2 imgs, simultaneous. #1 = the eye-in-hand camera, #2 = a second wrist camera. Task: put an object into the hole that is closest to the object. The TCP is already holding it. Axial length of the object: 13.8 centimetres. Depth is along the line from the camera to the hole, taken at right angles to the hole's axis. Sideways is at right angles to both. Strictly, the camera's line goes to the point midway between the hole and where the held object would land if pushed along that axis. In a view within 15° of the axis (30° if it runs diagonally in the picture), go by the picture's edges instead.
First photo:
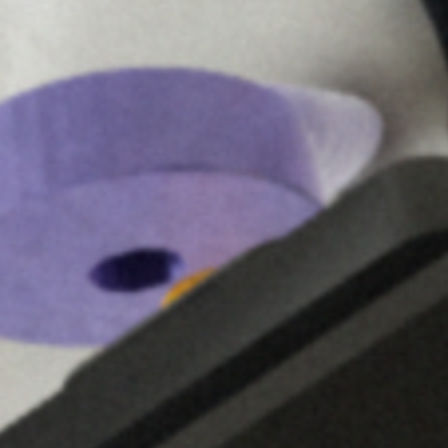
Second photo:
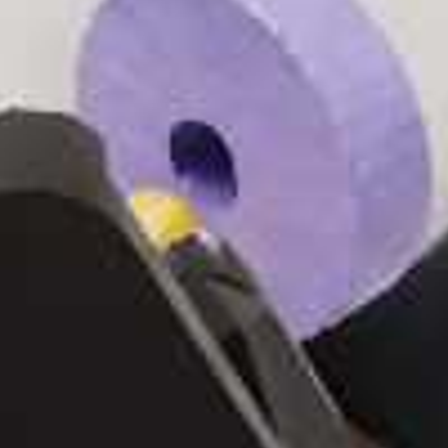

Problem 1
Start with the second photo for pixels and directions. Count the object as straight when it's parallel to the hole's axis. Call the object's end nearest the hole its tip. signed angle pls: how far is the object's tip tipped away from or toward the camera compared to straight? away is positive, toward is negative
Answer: -10°
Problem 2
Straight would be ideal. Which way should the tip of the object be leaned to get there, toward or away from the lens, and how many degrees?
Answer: Away from the lens, 10°
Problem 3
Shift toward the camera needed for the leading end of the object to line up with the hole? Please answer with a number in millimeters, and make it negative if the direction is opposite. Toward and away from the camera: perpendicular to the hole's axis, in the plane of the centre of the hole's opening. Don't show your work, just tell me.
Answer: 6
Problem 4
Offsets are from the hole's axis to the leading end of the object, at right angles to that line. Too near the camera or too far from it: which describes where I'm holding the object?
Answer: Too far from it.
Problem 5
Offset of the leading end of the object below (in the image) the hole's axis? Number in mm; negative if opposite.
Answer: 5
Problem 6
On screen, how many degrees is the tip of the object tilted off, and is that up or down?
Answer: 13°, up
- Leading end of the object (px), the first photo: (195, 286)
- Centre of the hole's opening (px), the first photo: (138, 271)
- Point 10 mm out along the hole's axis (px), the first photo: (147, 338)
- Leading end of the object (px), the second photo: (179, 216)
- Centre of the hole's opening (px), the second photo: (202, 165)
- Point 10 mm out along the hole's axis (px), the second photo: (147, 192)
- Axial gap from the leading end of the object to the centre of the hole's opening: 3 mm
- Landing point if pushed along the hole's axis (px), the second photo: (194, 208)
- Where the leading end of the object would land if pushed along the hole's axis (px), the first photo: (192, 266)
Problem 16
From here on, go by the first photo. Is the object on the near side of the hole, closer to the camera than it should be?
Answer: No
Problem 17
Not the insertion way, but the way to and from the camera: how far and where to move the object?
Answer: 1 mm closer to the camera
